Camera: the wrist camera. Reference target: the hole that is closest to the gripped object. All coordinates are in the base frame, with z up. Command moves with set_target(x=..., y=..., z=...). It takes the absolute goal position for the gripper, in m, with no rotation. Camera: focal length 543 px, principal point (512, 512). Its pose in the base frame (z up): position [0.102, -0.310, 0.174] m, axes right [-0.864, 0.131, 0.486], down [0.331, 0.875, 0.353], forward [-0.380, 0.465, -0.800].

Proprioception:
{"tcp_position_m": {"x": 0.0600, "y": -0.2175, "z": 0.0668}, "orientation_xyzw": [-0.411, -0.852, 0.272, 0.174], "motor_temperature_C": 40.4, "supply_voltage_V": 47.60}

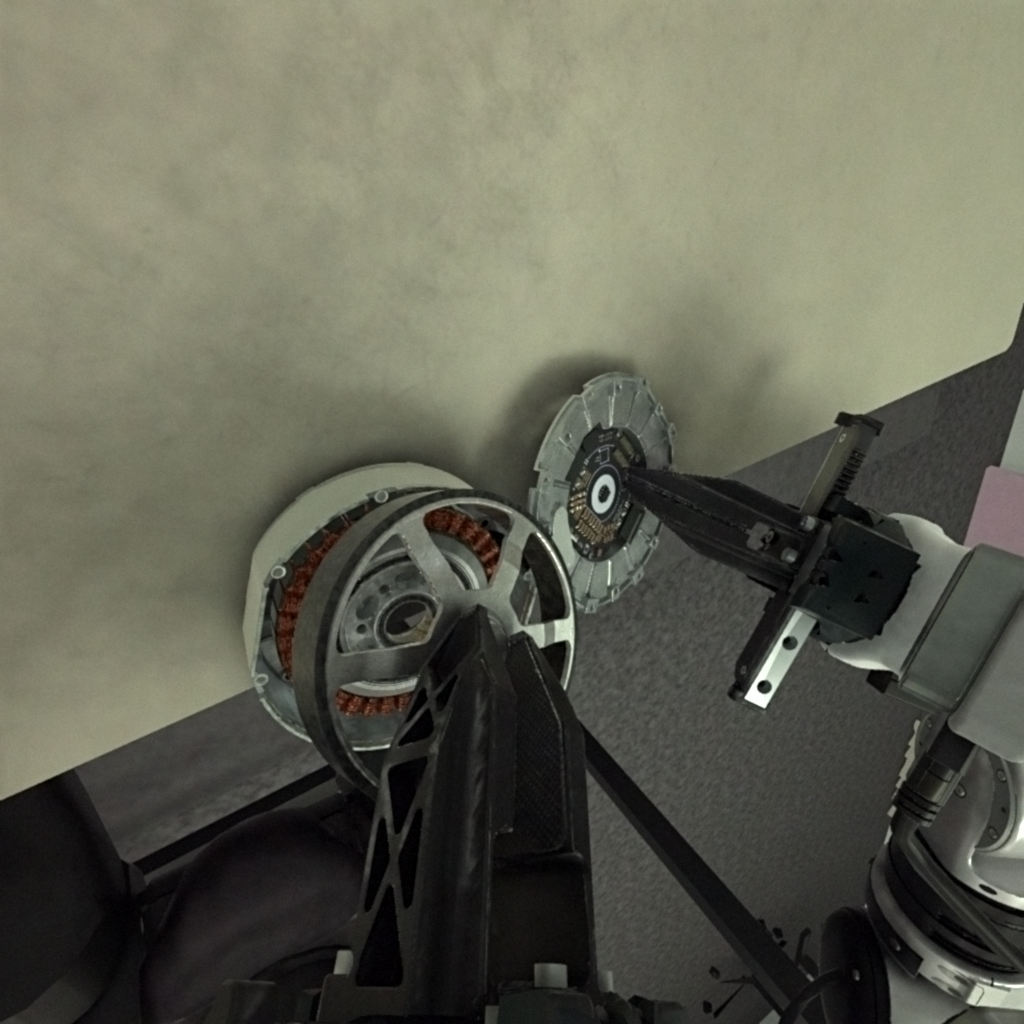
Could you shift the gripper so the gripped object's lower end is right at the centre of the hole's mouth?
set_target(x=0.0608, y=-0.2149, z=0.0558)
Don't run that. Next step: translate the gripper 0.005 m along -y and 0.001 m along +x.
set_target(x=0.0610, y=-0.2225, z=0.0668)
